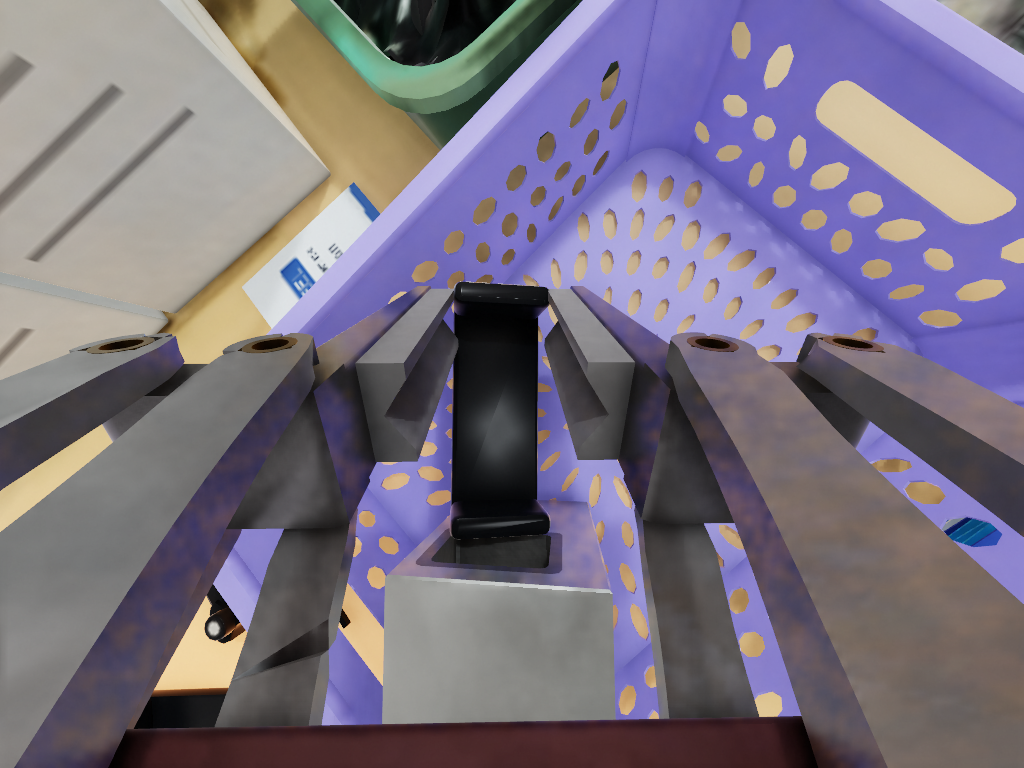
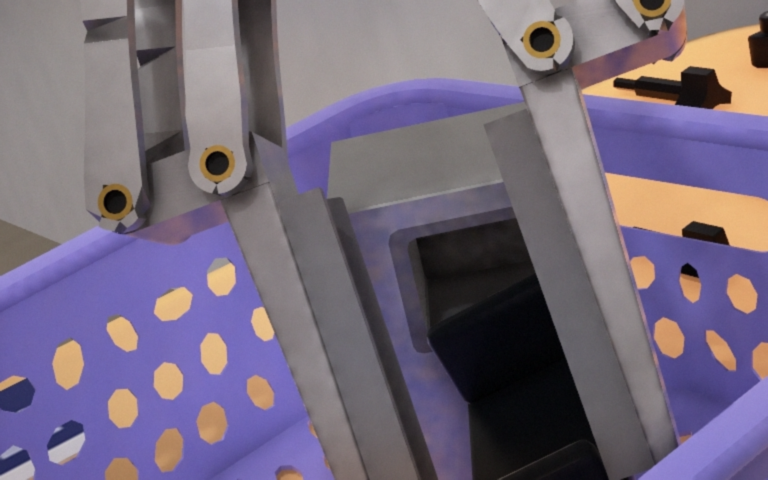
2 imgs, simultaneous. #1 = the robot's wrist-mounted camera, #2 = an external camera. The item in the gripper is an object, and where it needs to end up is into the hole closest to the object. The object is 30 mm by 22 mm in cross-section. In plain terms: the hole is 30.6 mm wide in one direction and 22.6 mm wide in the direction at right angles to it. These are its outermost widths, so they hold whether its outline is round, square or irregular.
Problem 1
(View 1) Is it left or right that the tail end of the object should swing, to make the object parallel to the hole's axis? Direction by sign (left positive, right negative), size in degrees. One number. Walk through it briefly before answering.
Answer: Leading end at [497, 526]
50 mm back along its center line: [498, 371]
If it were straight, that would be at [497, 371]
The difference has a component of 1.7 px right
At about 3.04 px/mm, that's 1.7 / 3.04 = 0.6 mm
Its tail end leans asin(0.6 / 50) = 1° that way, so its leading end points left
Final answer: 1

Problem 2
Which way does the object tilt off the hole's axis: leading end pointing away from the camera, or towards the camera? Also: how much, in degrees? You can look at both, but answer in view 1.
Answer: Away, 1°

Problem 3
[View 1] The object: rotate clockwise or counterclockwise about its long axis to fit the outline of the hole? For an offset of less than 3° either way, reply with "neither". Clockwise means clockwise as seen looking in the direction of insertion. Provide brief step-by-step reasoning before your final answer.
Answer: Across its leading end, its midline runs from [450, 528] to [542, 524]
Matched to the hole, that would run from [452, 523] to [544, 529]
So it's rolled about 17° counterclockwise
Final answer: Clockwise

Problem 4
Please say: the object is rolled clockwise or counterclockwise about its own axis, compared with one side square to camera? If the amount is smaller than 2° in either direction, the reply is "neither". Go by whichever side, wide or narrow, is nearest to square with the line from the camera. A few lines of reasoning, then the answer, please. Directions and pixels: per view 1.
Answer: Across its leading end, its midline runs from [450, 528] to [542, 524]
Square to the camera, that would run from [450, 526] to [543, 525]
So it's rolled about 7° counterclockwise
Final answer: Counterclockwise

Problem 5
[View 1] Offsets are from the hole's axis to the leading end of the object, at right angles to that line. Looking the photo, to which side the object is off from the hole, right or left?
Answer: Right

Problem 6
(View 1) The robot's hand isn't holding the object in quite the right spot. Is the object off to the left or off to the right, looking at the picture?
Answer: It's off to the right.

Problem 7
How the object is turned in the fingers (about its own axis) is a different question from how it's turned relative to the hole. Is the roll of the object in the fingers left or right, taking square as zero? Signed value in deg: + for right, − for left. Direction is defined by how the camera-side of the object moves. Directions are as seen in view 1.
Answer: 8

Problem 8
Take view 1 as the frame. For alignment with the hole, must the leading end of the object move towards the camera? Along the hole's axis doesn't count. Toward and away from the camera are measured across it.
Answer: Yes

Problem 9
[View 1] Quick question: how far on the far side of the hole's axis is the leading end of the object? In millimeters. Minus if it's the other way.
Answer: 13.4
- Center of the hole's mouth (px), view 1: [495, 547]
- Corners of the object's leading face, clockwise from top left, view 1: [450, 517], [535, 513], [551, 536], [449, 542]
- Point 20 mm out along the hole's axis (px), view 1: [495, 475]
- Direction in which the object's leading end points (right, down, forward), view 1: [-0.01, 1.00, -0.05]
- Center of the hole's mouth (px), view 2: [493, 276]
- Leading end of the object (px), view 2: [515, 336]
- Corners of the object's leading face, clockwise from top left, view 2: [423, 326], [556, 258], [607, 345], [476, 410]
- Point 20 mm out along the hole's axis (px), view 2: [499, 320]
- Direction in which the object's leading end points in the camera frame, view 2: [0.02, -0.39, 0.92]
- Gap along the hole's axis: 1.3 mm
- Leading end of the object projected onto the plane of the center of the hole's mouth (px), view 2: [515, 333]
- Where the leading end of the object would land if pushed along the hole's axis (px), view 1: [497, 530]

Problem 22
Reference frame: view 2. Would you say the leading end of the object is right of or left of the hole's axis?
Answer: Right

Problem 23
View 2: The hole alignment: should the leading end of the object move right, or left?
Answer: Left
